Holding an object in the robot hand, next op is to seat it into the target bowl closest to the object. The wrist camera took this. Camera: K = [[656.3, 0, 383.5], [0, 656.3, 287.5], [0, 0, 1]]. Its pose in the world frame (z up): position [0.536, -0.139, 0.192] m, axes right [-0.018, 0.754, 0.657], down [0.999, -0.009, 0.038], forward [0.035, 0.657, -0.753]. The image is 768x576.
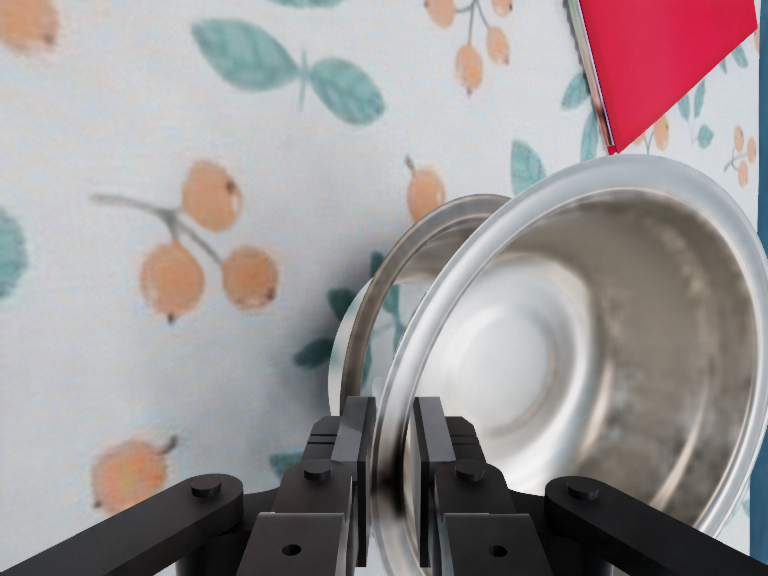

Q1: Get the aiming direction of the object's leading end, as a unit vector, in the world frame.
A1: [-0.15, 0.23, -0.96]
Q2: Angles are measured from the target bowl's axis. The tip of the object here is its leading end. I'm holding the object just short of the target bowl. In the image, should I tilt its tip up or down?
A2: Down
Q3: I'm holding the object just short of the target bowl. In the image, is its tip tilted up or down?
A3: Up
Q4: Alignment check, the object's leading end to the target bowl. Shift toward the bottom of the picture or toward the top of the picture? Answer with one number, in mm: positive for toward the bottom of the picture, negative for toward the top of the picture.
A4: +4.8
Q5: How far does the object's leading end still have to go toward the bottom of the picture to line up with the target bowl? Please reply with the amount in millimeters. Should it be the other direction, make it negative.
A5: +4.8
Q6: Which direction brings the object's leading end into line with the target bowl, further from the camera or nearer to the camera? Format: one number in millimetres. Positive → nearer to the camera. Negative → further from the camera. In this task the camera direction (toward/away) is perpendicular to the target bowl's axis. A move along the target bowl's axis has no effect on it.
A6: -20.0
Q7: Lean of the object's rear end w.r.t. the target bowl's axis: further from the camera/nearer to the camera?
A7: Nearer
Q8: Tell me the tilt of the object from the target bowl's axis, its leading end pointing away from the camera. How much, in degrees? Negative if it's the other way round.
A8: +11
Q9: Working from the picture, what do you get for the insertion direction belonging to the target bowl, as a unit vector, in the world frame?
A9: [0.00, 0.00, -1.00]
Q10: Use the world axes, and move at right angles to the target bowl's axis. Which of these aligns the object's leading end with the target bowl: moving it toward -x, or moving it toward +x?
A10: +x
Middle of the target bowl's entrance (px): (490, 384)
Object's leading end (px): (500, 371)
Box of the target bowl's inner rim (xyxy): [358, 214, 583, 557]
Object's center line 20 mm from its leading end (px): (543, 393)
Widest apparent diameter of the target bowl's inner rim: 346 px
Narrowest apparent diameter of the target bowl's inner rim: 221 px
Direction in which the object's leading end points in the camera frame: [-0.45, -0.19, 0.87]
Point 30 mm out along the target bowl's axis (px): (565, 398)
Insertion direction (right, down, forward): [-0.66, -0.04, 0.75]
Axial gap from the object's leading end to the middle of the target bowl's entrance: 19.1 mm
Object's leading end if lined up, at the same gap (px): (536, 393)
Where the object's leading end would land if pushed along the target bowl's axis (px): (455, 363)
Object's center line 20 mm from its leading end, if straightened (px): (556, 380)
